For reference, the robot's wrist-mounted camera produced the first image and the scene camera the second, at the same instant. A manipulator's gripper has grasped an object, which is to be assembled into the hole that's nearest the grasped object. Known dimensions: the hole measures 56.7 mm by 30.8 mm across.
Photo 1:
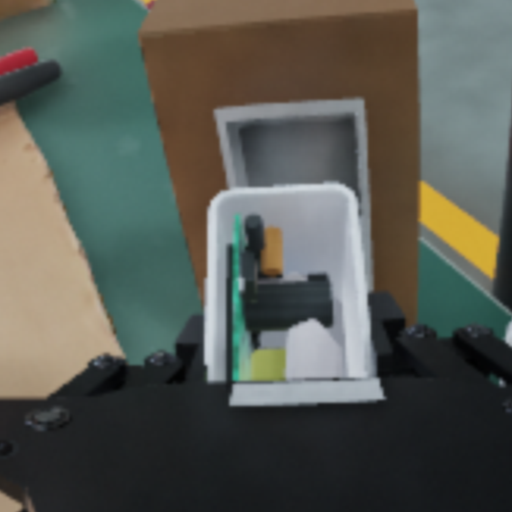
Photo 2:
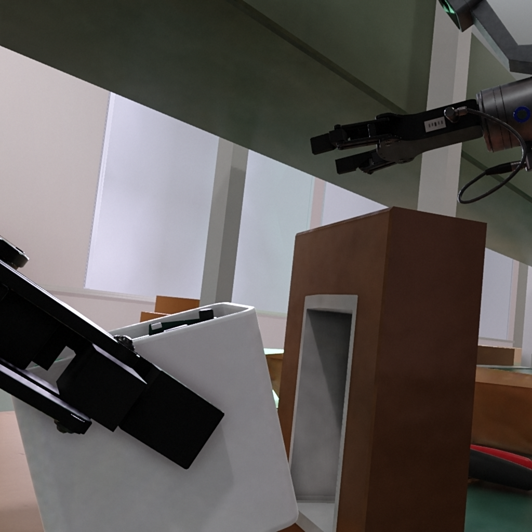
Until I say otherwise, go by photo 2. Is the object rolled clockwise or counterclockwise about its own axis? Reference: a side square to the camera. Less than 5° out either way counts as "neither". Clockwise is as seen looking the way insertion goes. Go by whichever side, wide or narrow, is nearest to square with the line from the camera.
Clockwise
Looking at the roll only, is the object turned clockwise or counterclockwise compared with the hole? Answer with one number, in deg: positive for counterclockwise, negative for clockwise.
-3.1
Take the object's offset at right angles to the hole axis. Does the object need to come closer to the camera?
Yes.
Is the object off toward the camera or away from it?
away
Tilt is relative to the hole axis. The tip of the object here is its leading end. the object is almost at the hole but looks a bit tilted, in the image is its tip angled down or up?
its tip is angled up.
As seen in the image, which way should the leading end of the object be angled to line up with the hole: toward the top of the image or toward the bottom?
bottom
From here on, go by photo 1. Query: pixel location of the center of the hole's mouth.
(301, 210)
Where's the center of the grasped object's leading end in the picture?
(288, 248)
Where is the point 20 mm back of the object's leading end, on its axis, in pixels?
(291, 326)
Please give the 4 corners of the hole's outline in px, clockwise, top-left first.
(225, 120), (355, 111), (365, 285), (255, 290)
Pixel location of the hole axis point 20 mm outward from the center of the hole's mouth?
(299, 263)
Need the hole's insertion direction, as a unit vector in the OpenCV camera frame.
[0.08, -0.49, 0.87]
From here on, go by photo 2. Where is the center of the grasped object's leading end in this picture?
(262, 404)
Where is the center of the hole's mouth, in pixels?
(317, 411)
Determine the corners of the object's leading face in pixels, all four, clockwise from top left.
(225, 301), (258, 307), (303, 519), (264, 485)
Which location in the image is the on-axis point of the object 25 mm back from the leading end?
(173, 433)
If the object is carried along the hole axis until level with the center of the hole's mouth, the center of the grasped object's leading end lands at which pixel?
(314, 407)
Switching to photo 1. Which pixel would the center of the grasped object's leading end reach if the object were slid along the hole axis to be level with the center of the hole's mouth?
(290, 209)
